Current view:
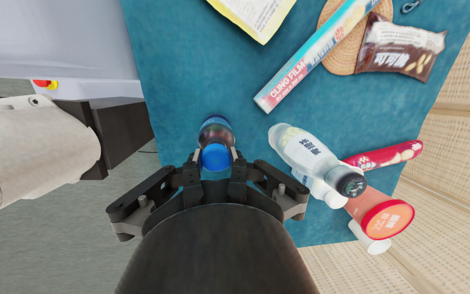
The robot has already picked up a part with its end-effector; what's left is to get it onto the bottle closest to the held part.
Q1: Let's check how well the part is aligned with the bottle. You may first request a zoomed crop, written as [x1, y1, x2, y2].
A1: [160, 110, 260, 210]
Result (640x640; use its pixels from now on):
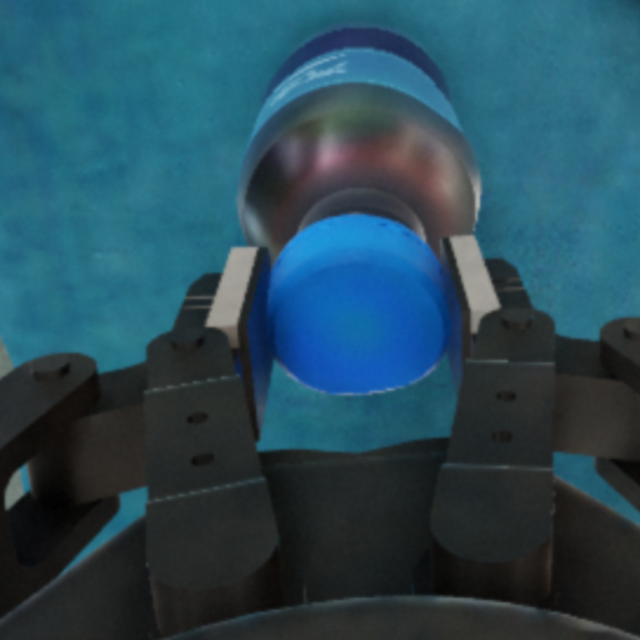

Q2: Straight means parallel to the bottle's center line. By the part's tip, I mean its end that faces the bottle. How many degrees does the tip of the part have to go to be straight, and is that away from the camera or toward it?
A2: 7°, away from the camera

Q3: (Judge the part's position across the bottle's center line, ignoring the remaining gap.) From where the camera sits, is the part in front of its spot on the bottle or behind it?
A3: in front

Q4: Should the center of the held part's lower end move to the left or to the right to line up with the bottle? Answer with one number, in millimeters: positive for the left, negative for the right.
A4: 0

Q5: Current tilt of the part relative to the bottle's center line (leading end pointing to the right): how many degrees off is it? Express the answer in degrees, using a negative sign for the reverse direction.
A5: -1

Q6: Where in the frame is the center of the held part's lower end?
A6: (358, 291)

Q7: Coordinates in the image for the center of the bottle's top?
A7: (360, 270)

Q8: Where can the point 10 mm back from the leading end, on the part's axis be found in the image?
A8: (358, 319)

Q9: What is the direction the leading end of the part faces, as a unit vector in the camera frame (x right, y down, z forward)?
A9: [-0.11, -0.47, 0.88]

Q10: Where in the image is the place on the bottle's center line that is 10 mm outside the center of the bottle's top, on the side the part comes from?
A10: (359, 290)

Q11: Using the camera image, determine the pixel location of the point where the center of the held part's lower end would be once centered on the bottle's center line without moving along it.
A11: (359, 300)

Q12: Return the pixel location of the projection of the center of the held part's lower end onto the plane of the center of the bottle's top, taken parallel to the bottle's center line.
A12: (358, 262)
